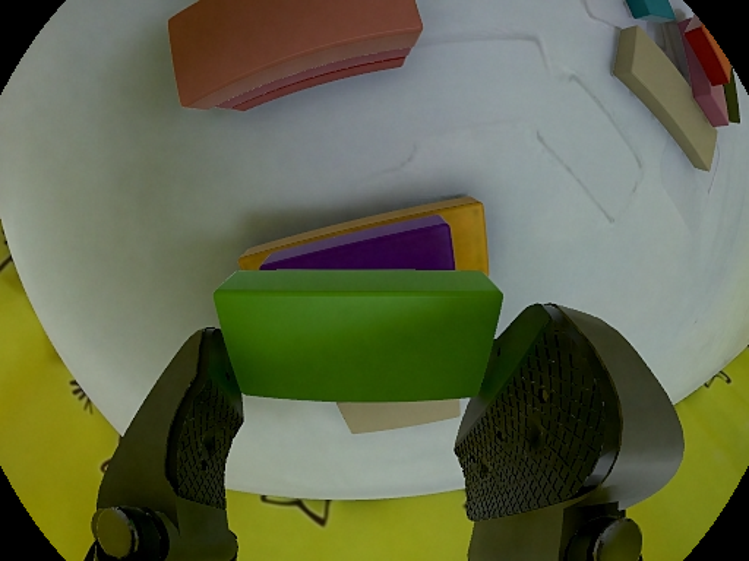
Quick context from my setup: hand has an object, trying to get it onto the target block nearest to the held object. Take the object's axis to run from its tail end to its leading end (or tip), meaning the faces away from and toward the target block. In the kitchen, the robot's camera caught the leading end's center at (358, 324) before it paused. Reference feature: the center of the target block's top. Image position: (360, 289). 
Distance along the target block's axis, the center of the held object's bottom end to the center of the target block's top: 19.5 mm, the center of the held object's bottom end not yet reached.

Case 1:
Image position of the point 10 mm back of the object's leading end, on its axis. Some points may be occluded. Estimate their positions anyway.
(356, 348)
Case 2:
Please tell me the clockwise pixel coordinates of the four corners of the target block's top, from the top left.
(255, 266), (451, 222), (461, 309), (288, 342)
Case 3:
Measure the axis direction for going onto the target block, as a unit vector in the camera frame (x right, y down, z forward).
[-0.01, -0.44, 0.90]
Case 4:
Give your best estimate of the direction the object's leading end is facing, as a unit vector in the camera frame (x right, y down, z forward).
[-0.01, -0.39, 0.92]
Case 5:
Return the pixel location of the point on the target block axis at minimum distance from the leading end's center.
(357, 326)
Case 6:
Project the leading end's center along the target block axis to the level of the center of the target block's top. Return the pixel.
(361, 287)
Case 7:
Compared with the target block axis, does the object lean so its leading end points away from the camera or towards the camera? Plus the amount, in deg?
Away, 3.5°
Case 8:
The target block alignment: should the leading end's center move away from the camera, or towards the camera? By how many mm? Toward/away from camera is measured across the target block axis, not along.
Away, 0.5 mm
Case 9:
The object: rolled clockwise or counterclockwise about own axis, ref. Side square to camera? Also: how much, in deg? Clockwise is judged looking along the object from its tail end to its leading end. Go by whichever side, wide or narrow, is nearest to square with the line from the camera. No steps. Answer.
Counterclockwise, 4.4°
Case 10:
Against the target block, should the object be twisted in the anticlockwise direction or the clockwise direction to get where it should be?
anticlockwise
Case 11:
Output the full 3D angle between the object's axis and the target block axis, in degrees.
3.5°
